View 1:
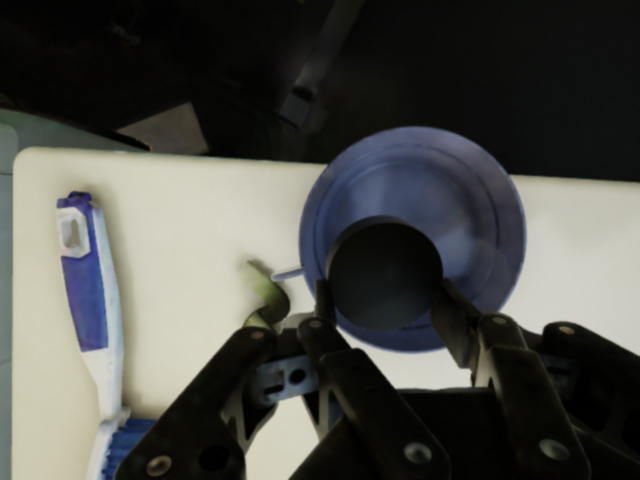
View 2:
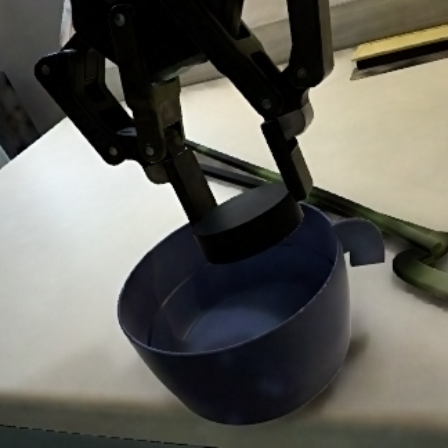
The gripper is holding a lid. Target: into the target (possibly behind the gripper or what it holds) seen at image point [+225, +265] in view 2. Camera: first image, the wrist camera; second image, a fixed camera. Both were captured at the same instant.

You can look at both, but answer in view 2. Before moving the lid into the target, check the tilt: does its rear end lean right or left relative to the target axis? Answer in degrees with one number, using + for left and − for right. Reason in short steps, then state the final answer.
Leading end at [254, 235]
10 mm back along its center line: [245, 216]
If it were straight, that would be at [247, 217]
The difference has a component of 1.5 px left
At about 2.22 px/mm, that's 1.5 / 2.22 = 0.7 mm
Its rear end leans asin(0.7 / 10) = 4° that way, so its leading end points right
Final answer: +4
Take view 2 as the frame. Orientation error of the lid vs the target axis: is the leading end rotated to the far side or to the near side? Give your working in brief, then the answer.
If it were straight, the lid would be seen about 58° from end-on
It's seen about 72° from end-on
Its rear end leans 72 - 58 = 14° to the far side, so its leading end points to the near side
Final answer: Near side
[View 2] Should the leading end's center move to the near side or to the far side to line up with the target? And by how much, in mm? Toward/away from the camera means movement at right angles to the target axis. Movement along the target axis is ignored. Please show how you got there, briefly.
Leading end at [254, 235], target at [225, 265]
Gap along the axis ≈ 7.2 mm
Pushed straight in, it lands at [258, 247]
Its miss has a component of 3.8 px to the far side
Scale that way ≈ 1.22 px/mm
Offset = 3.8 / 1.22 = 3.1 mm
Final answer: Near side, 3.1 mm
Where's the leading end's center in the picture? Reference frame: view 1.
[379, 267]
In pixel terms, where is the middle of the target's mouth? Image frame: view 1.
[409, 243]
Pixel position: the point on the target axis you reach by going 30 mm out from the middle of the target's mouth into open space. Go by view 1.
[417, 251]
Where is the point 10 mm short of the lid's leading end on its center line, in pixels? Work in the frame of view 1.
[383, 275]
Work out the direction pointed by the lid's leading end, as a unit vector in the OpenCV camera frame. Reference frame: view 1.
[-0.05, -0.28, 0.96]
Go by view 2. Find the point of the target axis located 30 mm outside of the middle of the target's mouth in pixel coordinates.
[202, 212]
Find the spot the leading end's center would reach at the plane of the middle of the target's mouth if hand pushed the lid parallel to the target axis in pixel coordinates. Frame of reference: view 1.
[378, 264]
